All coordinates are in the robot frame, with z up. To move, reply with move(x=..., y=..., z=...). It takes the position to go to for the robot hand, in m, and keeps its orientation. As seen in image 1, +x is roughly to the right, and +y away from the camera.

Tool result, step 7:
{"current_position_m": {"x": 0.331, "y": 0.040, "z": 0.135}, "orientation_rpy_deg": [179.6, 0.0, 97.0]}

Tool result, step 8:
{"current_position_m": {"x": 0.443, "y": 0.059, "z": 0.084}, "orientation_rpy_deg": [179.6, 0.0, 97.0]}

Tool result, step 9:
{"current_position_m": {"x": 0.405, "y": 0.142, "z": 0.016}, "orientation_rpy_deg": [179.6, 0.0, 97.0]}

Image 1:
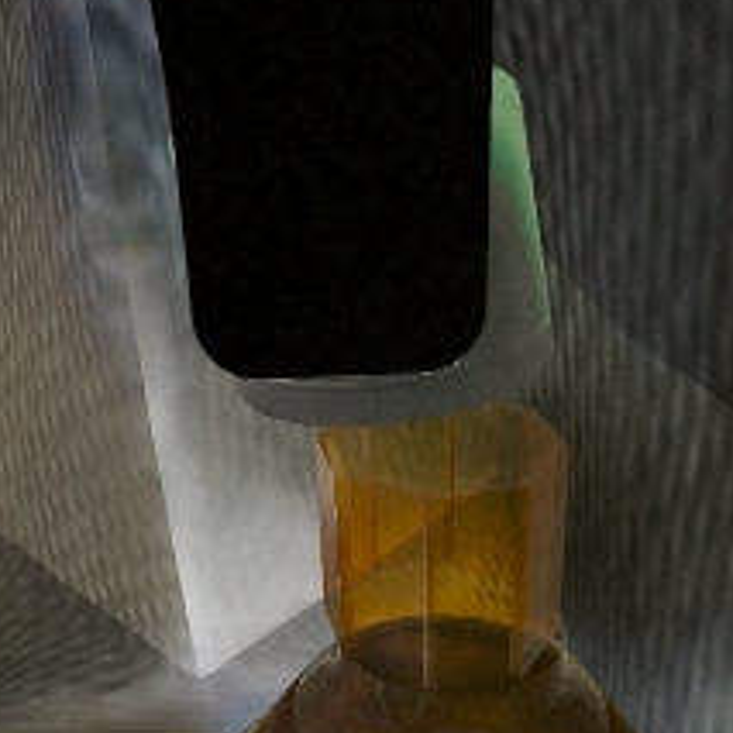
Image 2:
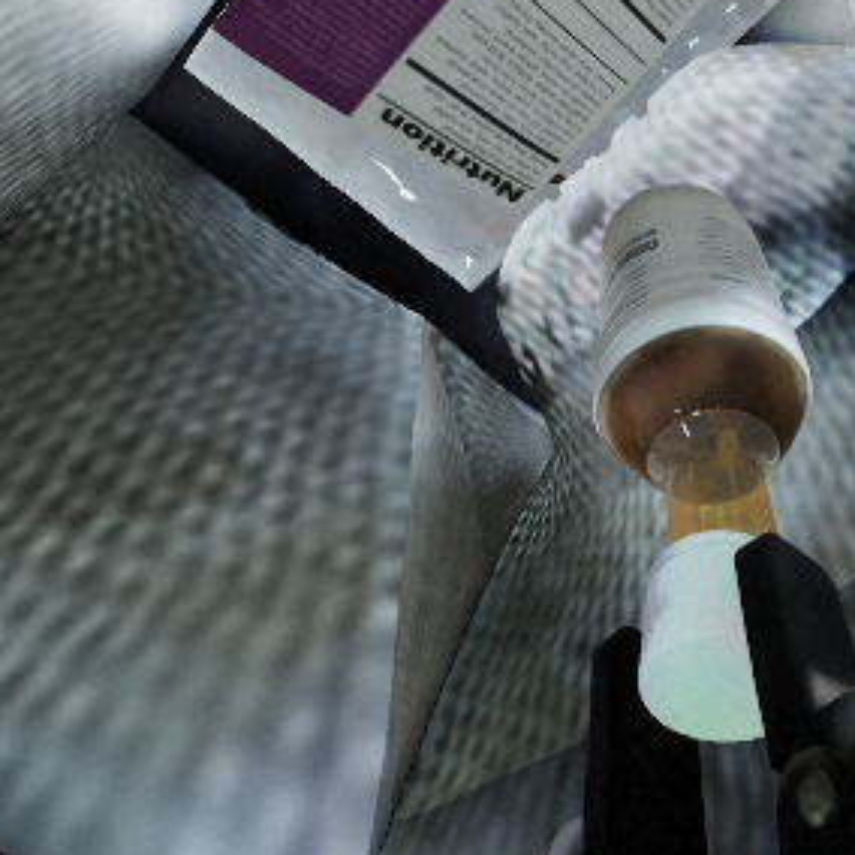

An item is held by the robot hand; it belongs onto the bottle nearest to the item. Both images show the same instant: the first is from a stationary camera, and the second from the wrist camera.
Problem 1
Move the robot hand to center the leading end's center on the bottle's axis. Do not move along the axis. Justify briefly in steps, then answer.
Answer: Now at {"x": 0.405, "y": 0.142, "z": 0.016}
Move by {"x": 0.005, "y": 0.000, "z": 0.000}
x: 0.405 + 0.005 = 0.410
y: 0.142 + 0.000 = 0.142
z: 0.016 + 0.000 = 0.016
=> move(x=0.410, y=0.142, z=0.016)
